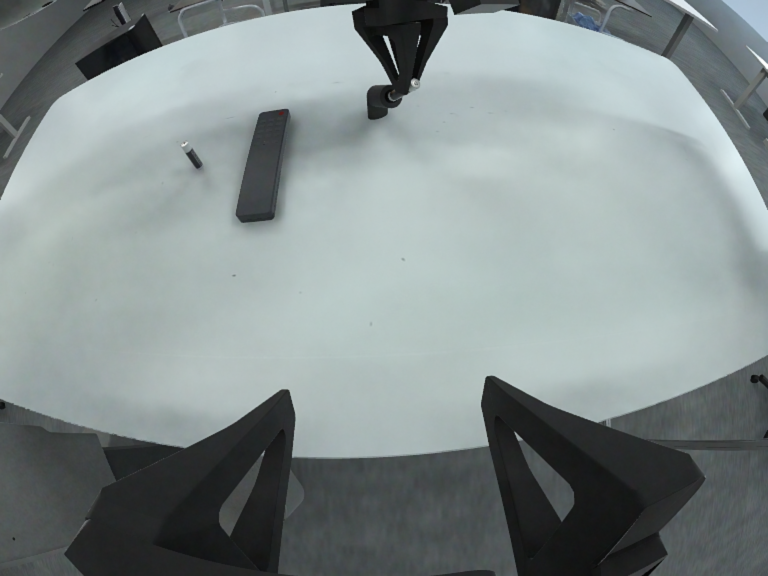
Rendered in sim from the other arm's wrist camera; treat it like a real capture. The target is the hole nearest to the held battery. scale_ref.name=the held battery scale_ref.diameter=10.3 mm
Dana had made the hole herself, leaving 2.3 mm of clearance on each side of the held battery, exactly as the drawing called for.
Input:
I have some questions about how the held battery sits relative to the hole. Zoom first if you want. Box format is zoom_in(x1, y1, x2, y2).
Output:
zoom_in(330, 60, 430, 160)
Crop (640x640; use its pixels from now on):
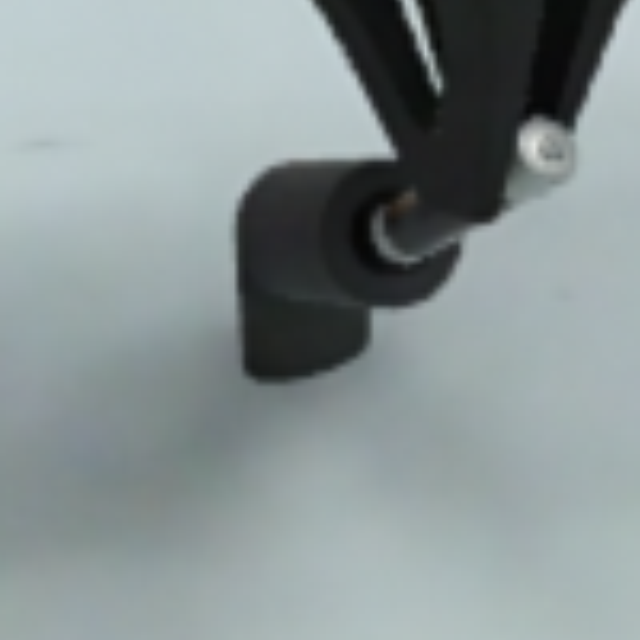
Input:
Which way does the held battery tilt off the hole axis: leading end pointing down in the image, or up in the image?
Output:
Down
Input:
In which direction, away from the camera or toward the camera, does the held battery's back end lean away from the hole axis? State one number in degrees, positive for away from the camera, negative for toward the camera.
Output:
+5
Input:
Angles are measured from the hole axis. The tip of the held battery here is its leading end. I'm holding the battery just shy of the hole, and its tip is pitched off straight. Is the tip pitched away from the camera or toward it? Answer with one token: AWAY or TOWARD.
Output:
TOWARD
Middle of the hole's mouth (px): (393, 233)
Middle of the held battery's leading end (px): (398, 235)
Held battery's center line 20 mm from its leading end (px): (464, 197)
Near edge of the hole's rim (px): (349, 231)
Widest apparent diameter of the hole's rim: 90 px
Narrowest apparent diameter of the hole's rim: 86 px
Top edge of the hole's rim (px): (395, 188)
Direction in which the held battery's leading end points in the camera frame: [-0.46, -0.20, 0.86]
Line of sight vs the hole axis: 24°
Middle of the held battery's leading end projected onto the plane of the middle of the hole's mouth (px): (391, 234)
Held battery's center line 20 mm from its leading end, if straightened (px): (455, 238)
